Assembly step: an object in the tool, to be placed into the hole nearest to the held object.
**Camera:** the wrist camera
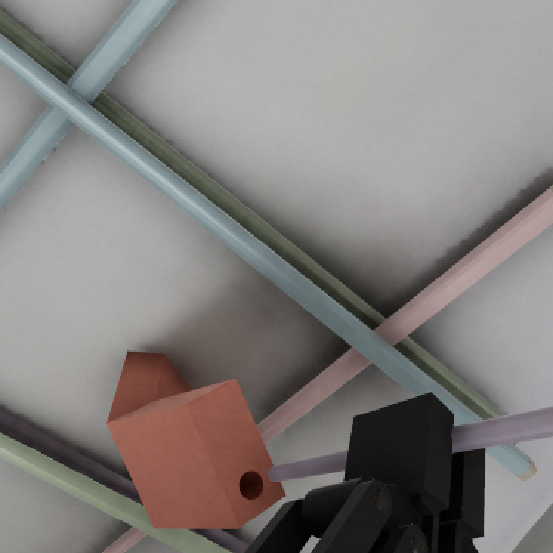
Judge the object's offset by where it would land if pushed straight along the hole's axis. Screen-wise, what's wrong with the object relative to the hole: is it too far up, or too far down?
It's too far up on the screen.
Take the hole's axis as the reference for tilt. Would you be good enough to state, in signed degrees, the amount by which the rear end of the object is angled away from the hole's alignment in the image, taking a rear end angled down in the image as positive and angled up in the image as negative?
-4°
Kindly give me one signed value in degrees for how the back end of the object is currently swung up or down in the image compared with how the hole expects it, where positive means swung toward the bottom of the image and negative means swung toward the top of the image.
-4°
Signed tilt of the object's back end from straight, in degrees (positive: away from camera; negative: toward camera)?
+9°
